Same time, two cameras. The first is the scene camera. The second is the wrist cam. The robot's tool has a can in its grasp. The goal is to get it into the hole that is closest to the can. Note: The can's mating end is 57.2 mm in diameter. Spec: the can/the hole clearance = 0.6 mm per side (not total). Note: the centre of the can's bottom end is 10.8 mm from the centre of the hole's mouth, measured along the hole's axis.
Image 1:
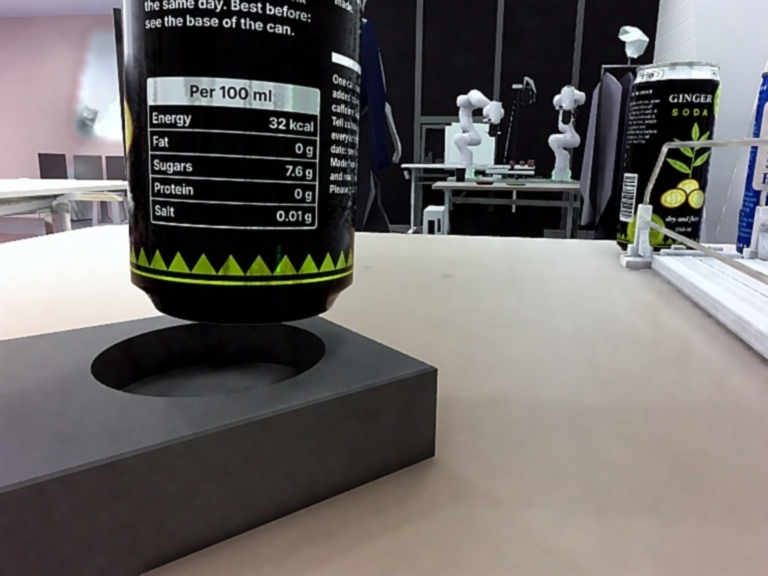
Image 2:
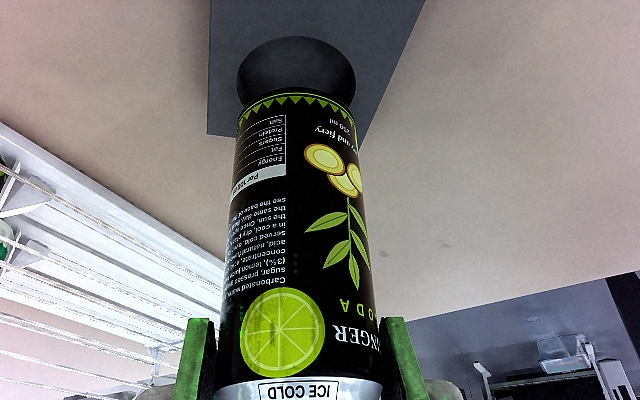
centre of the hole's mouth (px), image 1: (214, 351)
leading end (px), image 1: (246, 304)
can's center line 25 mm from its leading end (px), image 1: (246, 212)
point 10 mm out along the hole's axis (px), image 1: (212, 315)
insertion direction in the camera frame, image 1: [-0.01, 0.97, 0.23]
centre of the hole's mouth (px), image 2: (296, 89)
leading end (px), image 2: (296, 120)
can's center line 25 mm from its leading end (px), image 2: (296, 160)
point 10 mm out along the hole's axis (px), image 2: (296, 102)
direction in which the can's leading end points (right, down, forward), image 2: [-0.04, -0.84, 0.54]
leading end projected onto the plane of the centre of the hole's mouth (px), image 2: (296, 105)
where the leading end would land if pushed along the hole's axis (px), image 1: (248, 342)
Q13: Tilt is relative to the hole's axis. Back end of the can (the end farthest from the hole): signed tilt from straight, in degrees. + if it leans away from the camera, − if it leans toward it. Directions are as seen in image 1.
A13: 2°
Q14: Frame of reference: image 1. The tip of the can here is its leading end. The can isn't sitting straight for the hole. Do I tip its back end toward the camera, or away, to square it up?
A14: Toward
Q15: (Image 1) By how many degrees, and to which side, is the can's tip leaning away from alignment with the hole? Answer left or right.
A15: 3 degrees, left
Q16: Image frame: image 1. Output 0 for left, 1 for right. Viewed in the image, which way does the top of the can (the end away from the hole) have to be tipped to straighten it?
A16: 0
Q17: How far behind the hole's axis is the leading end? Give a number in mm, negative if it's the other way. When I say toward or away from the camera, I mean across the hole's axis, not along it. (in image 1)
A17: 5.4
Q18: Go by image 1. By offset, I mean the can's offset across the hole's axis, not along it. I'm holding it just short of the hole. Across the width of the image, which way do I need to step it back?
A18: To the left.
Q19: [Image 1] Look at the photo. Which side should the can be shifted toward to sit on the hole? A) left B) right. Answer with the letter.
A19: A
